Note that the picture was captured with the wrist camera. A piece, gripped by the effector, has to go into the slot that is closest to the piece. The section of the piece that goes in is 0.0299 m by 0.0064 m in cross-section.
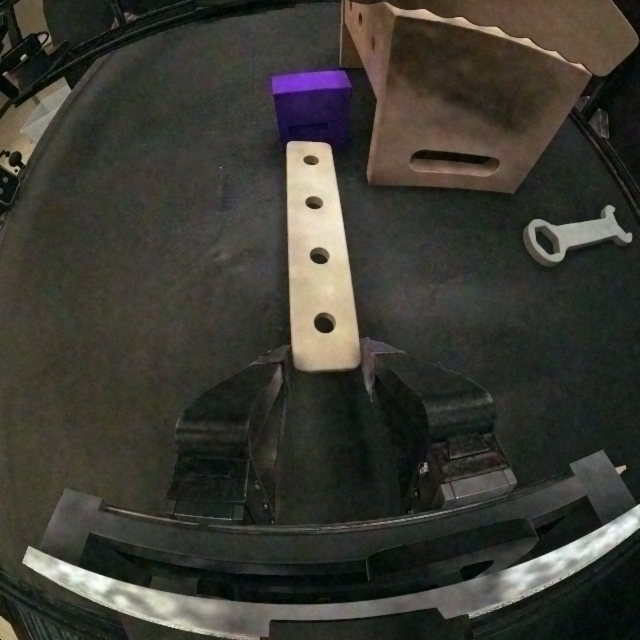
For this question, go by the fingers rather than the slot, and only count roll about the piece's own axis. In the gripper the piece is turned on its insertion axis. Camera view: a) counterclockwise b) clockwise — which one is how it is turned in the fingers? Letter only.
b
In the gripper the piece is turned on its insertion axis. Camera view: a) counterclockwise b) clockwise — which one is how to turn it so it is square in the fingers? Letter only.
a
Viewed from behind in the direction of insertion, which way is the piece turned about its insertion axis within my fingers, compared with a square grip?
Clockwise
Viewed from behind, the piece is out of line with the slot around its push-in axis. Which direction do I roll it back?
Counterclockwise
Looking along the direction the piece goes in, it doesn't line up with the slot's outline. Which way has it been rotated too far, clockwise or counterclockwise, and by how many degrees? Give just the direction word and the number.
clockwise 8.5
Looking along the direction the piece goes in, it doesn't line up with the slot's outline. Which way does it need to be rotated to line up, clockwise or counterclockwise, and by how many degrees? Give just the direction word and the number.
counterclockwise 8.5
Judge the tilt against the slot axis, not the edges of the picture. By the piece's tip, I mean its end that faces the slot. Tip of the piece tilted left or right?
Right
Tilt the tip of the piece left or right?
Left
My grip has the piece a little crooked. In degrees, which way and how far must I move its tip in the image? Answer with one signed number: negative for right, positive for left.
3.3°
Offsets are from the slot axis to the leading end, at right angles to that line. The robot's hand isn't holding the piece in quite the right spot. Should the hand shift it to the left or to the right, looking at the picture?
It should shift it to the right.
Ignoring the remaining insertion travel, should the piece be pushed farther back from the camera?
Yes.
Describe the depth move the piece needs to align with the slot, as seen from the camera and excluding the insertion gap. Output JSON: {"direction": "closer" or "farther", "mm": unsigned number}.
{"direction": "farther", "mm": 3}
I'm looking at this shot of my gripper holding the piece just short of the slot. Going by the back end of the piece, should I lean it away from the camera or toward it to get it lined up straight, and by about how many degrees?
Away from the camera, 3.4°
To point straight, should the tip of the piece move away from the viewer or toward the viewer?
toward
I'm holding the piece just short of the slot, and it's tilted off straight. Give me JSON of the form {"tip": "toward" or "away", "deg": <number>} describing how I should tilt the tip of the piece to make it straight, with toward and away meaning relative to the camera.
{"tip": "toward", "deg": 3.4}
